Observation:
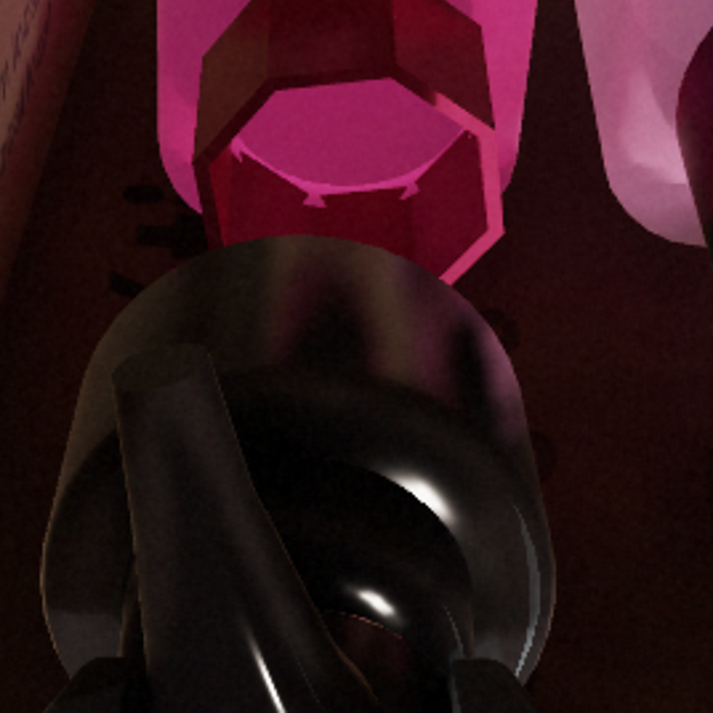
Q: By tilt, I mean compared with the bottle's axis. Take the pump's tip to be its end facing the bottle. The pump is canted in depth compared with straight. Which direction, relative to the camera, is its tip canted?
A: Away from the camera
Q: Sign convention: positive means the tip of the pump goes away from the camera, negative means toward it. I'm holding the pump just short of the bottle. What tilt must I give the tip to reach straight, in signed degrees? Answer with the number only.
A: -12
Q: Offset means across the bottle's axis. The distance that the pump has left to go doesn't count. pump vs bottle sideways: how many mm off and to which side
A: 4.2 mm, left
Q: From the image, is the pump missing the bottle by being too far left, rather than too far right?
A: Yes
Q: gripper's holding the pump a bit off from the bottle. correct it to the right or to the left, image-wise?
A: to the right
